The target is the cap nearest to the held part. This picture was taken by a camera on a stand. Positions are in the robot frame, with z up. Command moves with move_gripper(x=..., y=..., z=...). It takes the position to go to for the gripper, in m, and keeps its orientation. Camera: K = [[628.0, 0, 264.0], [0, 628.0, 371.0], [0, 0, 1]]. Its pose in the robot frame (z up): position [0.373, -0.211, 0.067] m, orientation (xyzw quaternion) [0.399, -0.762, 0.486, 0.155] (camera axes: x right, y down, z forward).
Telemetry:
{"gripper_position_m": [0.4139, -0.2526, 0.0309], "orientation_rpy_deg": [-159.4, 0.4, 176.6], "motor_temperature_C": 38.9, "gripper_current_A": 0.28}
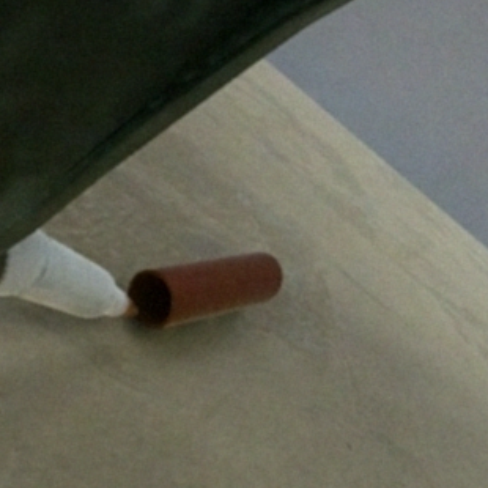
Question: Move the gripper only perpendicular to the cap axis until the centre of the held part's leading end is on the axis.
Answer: move_gripper(x=0.4146, y=-0.2526, z=0.0325)
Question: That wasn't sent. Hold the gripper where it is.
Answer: move_gripper(x=0.4139, y=-0.2526, z=0.0309)
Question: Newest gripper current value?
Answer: 0.28 A
